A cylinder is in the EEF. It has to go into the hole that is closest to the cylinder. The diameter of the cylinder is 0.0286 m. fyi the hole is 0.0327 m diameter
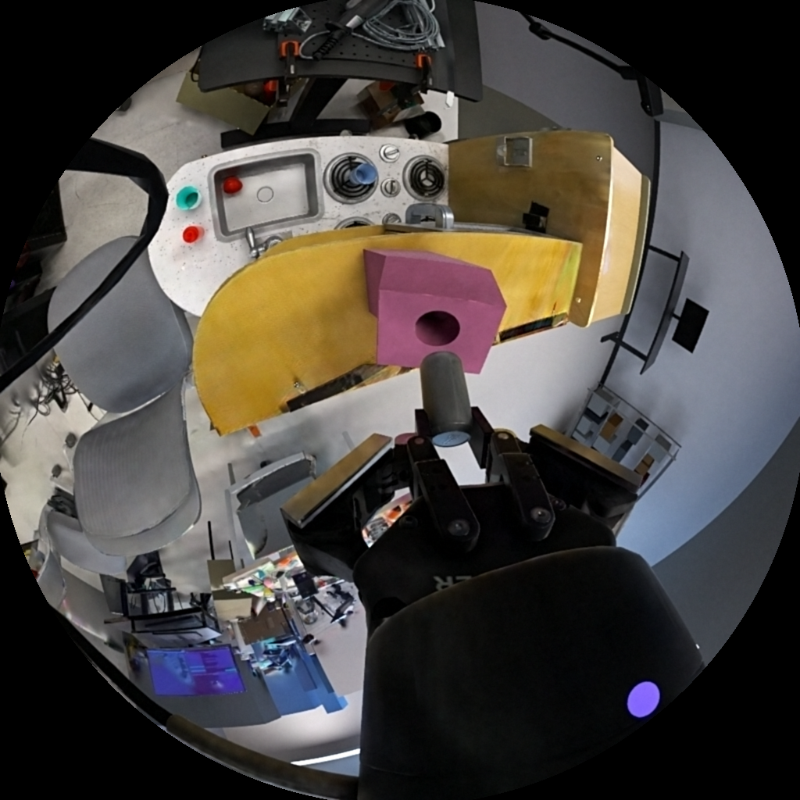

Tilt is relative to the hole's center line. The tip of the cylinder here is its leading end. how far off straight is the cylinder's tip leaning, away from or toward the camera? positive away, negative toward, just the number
-6.0°

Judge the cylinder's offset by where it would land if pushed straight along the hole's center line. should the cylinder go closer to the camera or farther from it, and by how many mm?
closer to the camera, 8 mm

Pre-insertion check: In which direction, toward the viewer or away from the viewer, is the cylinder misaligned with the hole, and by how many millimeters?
Away from the viewer, 8 mm

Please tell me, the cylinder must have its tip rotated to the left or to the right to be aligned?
To the right.
